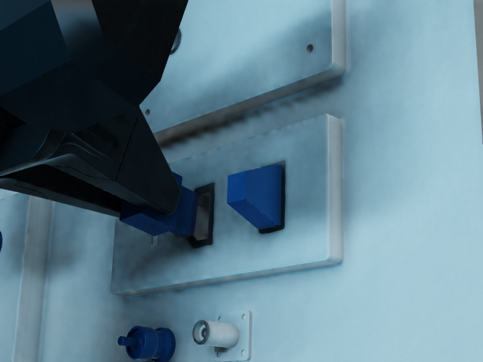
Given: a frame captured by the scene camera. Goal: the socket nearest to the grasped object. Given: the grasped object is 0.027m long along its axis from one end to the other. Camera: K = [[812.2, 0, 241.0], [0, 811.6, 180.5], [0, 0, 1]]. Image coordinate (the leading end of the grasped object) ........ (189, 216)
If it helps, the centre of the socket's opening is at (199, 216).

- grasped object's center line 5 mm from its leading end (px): (179, 211)
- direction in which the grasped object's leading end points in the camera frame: [0.69, 0.38, 0.61]
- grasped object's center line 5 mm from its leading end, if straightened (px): (179, 214)
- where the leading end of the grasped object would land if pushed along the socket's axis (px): (199, 219)
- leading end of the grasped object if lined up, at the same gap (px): (190, 213)
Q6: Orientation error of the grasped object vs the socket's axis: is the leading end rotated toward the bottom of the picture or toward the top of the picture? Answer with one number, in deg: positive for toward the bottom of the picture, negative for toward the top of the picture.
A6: 9
